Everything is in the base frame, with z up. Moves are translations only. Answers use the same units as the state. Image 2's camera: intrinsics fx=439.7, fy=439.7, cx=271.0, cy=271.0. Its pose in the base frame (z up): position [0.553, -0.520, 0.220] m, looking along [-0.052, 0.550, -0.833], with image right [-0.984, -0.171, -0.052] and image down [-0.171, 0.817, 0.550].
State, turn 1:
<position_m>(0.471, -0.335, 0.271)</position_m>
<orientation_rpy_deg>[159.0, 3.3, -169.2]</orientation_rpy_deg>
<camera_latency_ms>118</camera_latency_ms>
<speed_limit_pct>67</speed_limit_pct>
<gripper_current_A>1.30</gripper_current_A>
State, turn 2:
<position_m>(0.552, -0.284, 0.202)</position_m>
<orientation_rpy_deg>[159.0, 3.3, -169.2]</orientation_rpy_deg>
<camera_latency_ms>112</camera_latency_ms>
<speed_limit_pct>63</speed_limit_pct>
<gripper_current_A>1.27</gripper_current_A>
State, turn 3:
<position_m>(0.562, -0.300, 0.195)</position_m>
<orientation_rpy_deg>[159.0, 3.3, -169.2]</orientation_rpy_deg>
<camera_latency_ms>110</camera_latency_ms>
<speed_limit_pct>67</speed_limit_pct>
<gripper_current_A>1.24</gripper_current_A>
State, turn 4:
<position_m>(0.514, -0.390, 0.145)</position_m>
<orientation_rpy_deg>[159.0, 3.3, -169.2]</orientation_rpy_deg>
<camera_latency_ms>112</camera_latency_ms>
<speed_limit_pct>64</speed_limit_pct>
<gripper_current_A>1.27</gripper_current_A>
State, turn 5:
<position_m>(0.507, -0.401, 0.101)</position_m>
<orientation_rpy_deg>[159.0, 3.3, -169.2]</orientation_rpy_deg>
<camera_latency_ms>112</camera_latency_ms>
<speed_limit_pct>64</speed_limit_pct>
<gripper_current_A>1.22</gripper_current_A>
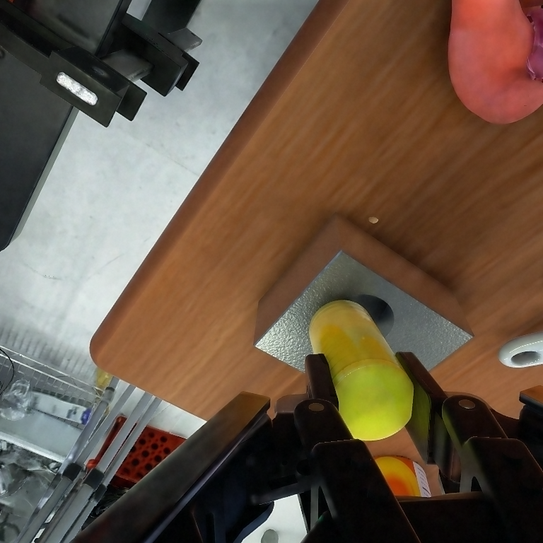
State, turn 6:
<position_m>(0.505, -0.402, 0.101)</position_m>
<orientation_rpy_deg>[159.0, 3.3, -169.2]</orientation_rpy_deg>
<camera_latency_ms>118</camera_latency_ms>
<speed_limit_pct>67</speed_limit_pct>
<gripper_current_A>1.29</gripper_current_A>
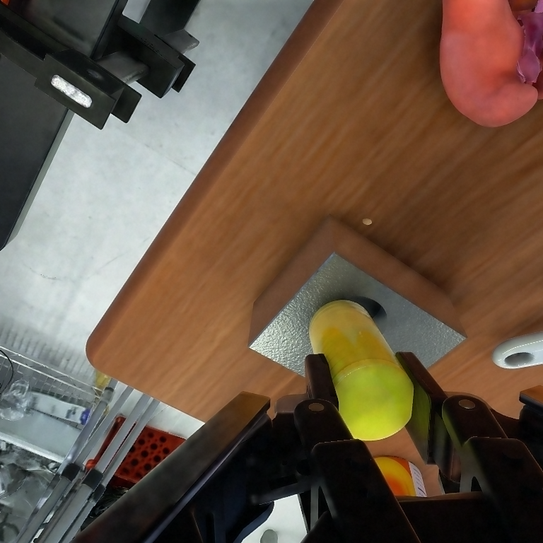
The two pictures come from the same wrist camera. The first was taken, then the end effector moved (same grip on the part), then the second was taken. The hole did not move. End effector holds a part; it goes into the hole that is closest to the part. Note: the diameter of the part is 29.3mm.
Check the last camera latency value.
118 ms

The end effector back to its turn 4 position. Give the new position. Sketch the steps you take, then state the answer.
Now at (0.505, -0.402, 0.101)
Move by (0.009, 0.012, 0.044)
x: 0.505 + 0.009 = 0.514
y: -0.402 + 0.012 = -0.390
z: 0.101 + 0.044 = 0.145
Answer: (0.514, -0.390, 0.145)
